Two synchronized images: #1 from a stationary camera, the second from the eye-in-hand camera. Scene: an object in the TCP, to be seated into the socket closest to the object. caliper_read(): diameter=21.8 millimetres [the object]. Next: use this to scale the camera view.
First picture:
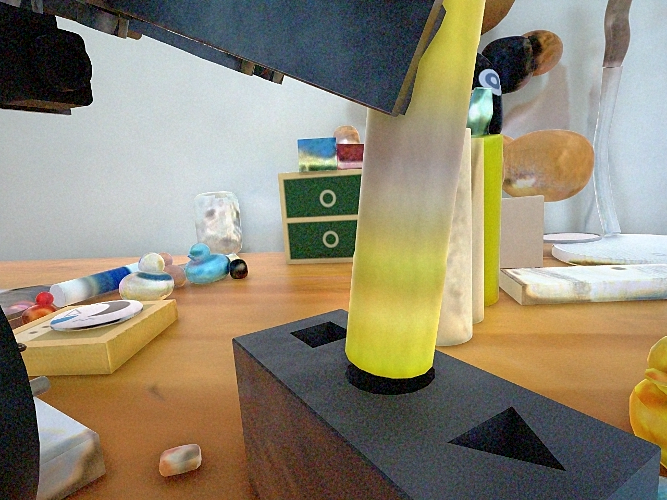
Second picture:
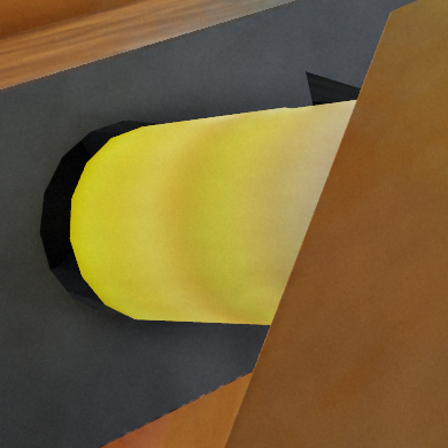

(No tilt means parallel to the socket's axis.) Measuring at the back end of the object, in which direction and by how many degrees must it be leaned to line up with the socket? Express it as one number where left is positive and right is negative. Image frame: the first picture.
+9°
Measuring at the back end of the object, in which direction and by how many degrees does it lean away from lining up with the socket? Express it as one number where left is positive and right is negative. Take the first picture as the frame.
-9°
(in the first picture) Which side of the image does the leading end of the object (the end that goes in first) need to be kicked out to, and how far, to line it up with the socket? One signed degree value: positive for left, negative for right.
-9°
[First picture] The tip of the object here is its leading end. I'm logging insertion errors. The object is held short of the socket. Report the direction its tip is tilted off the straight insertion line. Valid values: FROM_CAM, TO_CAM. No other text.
FROM_CAM
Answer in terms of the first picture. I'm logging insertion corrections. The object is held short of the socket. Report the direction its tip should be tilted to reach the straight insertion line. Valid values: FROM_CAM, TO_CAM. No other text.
TO_CAM
